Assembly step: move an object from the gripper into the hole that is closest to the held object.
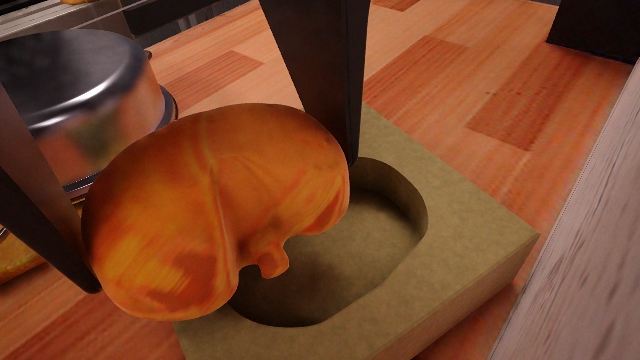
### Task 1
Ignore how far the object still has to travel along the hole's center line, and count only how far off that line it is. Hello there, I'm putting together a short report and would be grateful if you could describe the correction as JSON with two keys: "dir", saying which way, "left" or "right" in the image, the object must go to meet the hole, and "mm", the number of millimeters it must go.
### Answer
{"dir": "right", "mm": 23.0}
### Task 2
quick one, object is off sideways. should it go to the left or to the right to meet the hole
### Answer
to the right
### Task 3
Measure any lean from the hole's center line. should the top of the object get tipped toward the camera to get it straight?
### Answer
yes
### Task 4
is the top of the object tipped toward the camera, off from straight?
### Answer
no
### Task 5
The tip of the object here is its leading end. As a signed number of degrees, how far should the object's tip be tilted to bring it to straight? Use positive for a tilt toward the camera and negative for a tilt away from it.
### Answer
-2°
